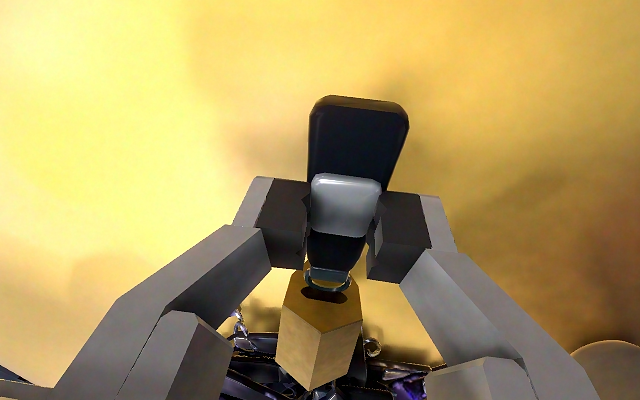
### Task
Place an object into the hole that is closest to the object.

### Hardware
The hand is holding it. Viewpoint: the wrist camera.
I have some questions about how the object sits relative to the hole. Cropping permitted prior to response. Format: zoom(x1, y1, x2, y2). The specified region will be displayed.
zoom(220, 140, 430, 350)
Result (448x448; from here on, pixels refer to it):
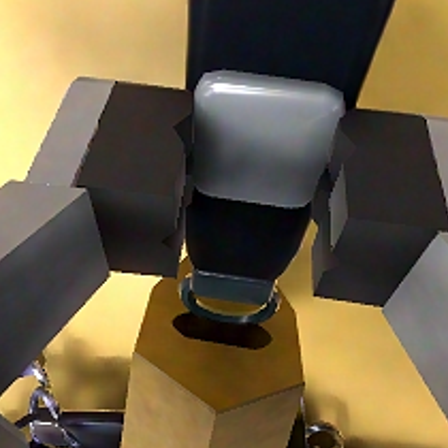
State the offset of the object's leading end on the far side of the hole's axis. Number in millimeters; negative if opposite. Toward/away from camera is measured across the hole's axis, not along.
0.1
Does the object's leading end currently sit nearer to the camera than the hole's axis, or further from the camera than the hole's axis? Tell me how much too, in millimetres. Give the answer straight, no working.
Further, 0.1 mm
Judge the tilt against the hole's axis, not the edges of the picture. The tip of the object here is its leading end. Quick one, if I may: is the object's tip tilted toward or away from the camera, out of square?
Away
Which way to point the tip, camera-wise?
Toward the camera.
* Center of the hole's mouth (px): (222, 329)
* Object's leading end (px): (224, 320)
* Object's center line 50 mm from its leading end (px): (250, 187)
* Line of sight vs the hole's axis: 47.2 degrees
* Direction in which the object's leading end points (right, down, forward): [-0.06, 0.68, 0.73]
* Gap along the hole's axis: 2.7 mm
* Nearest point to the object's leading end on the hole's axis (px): (224, 320)
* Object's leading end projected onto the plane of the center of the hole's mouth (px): (222, 329)
